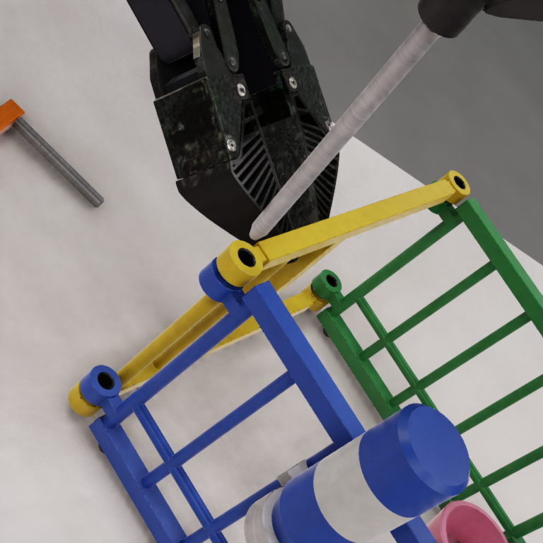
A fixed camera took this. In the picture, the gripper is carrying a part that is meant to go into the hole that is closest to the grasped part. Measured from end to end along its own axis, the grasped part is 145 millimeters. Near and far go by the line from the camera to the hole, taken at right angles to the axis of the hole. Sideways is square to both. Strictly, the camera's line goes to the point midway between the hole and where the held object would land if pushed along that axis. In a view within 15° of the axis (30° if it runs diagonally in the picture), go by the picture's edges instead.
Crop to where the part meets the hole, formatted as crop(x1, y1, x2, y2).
crop(220, 160, 340, 280)
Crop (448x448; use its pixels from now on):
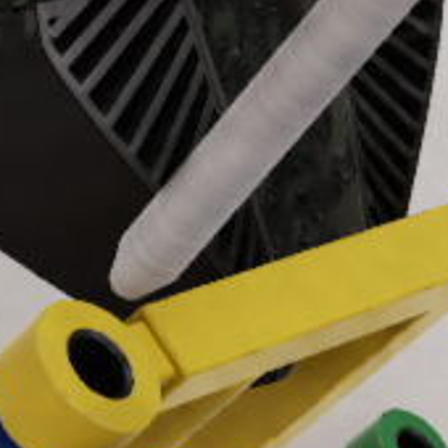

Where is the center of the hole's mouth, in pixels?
x=100, y=363

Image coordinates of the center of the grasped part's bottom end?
x=127, y=283

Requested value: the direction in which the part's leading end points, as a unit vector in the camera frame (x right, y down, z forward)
[-0.42, 0.45, 0.78]

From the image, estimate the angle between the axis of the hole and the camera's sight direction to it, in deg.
53

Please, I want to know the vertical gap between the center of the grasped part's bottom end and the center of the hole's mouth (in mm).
7.6

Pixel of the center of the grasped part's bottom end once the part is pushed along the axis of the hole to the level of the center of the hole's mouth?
x=76, y=328

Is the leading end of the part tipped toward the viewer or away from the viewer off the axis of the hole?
away

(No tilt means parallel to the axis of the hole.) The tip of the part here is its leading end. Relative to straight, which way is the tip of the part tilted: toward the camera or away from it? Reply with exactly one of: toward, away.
away
